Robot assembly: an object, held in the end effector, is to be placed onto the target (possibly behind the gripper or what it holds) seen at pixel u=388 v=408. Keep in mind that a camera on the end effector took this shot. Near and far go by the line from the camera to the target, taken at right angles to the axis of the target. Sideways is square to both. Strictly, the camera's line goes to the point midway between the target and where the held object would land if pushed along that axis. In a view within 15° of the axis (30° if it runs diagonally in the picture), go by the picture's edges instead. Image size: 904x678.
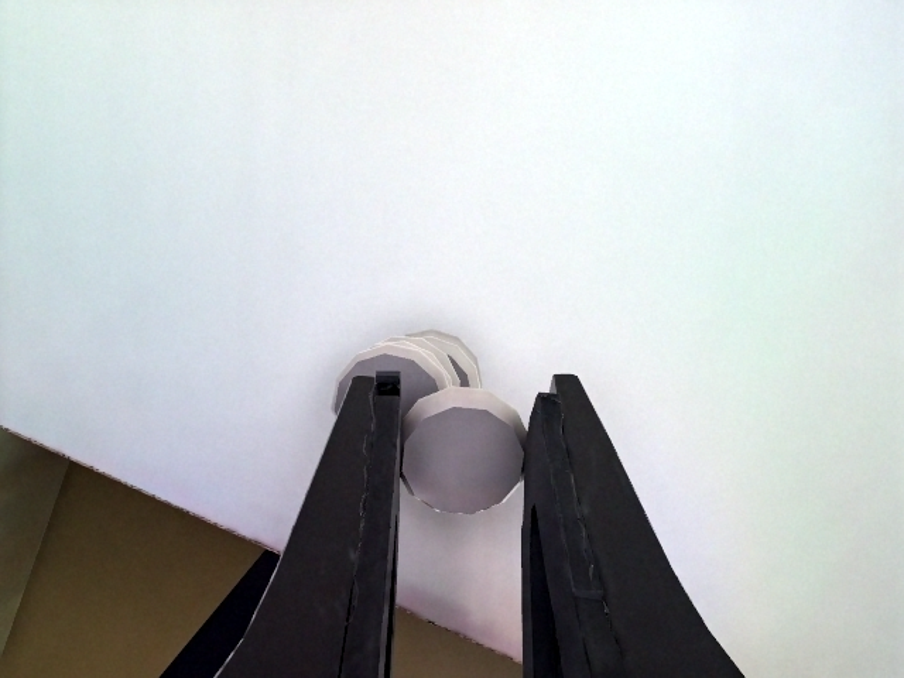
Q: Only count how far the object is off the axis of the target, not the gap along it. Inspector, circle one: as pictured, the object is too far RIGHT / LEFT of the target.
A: Right
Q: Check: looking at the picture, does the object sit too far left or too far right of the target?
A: Too far right
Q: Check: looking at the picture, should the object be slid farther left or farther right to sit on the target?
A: Farther left
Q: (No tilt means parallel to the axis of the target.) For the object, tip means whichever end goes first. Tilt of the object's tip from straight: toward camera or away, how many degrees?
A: Toward, 5°
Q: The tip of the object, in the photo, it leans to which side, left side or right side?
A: left
